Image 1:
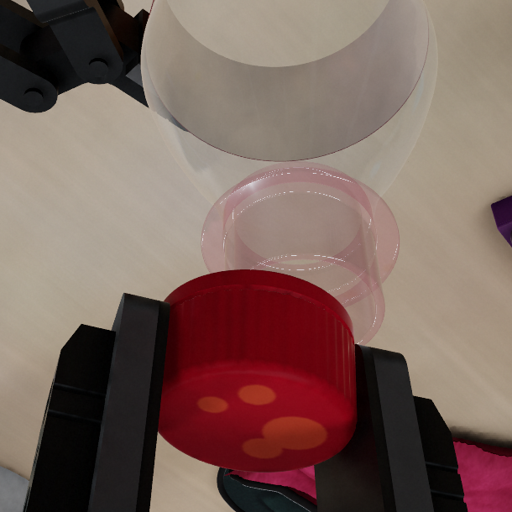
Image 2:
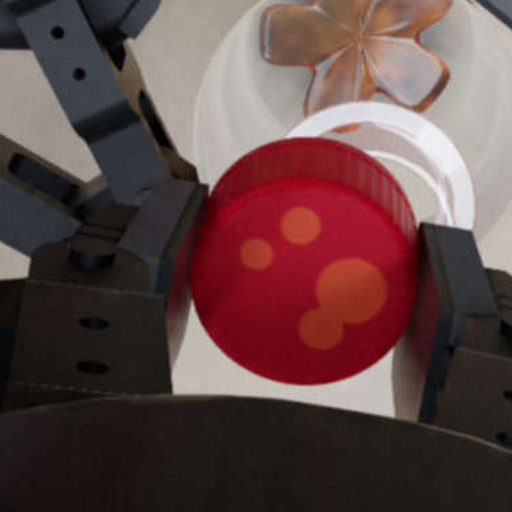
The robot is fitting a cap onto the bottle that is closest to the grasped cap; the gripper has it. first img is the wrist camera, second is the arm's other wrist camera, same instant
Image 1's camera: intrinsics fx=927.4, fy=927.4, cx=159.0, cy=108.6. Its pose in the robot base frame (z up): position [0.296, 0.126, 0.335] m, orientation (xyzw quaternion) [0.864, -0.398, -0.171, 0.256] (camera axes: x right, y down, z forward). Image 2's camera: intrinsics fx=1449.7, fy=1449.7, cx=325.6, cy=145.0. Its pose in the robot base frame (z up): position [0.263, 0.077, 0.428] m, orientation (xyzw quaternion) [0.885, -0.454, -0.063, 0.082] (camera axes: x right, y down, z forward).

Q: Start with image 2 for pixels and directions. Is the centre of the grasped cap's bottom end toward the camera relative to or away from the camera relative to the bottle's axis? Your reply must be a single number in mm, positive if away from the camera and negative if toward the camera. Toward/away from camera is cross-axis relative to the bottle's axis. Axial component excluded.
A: 0
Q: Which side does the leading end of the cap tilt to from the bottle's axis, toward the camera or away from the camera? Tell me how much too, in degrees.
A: Toward, 7 degrees
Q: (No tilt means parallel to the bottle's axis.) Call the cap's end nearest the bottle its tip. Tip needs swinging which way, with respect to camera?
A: Away from the camera.
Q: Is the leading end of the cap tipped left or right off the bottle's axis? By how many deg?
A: 0 degrees
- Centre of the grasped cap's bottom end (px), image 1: [253, 329]
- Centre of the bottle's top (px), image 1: [303, 312]
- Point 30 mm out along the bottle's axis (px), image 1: [311, 488]
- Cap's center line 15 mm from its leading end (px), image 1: [249, 421]
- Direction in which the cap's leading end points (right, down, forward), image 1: [0.11, -0.67, 0.73]
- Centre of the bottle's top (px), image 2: [367, 235]
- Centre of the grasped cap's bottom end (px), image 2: [309, 239]
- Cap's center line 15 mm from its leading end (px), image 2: [301, 284]
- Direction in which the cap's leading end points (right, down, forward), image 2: [0.05, -0.32, 0.95]
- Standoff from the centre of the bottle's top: 5 mm
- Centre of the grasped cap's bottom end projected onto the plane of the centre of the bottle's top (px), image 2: [310, 228]
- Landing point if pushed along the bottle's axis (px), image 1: [254, 303]
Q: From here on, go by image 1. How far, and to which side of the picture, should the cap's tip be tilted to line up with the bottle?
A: 2° to the left
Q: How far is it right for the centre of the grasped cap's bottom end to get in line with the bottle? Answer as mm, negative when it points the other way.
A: 8
